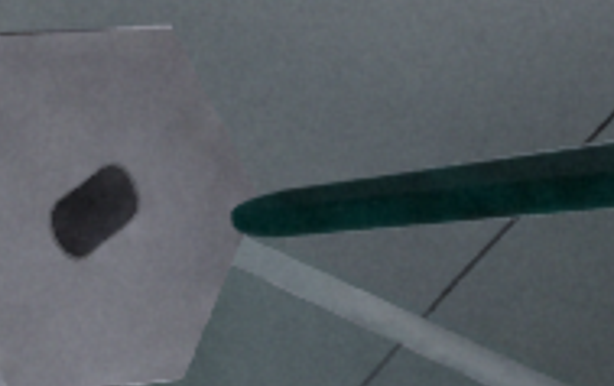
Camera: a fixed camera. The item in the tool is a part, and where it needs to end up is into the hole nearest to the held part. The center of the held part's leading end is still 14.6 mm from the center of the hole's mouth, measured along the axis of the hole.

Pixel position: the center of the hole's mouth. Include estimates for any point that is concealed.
[94, 211]
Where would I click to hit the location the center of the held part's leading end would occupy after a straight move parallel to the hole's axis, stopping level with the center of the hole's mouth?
[96, 210]
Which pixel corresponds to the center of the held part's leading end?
[240, 218]
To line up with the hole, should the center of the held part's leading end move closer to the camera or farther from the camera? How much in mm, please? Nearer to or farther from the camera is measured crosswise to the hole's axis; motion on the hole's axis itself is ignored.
closer, 0.2 mm
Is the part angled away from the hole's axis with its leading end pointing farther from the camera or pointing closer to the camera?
closer
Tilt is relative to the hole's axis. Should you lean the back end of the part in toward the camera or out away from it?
toward
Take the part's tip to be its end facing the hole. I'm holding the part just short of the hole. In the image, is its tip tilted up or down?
Down
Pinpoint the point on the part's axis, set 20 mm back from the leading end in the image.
[548, 181]
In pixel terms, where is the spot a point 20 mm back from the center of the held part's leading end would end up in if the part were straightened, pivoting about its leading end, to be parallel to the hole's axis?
[492, 232]
